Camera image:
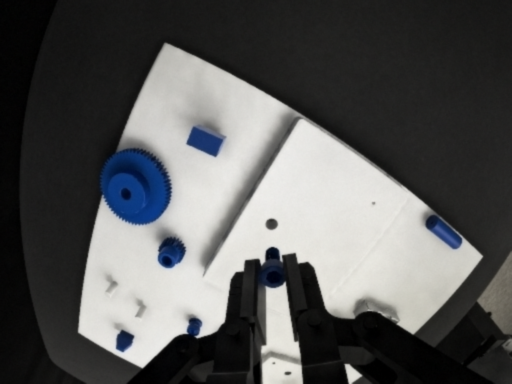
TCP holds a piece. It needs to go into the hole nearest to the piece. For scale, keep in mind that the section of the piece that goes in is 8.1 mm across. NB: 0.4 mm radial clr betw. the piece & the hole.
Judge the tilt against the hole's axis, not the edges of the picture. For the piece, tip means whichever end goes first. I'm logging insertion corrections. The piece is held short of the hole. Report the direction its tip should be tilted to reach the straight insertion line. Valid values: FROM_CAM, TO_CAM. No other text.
TO_CAM

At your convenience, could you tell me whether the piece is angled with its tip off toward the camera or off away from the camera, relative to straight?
Away

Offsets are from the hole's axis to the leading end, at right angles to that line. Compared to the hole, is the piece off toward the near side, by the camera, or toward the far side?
Toward the near side, 2.4 mm.

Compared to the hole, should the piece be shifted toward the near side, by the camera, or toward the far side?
Toward the far side, 2.4 mm.

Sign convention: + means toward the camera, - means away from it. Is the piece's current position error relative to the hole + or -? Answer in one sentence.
The error is +.
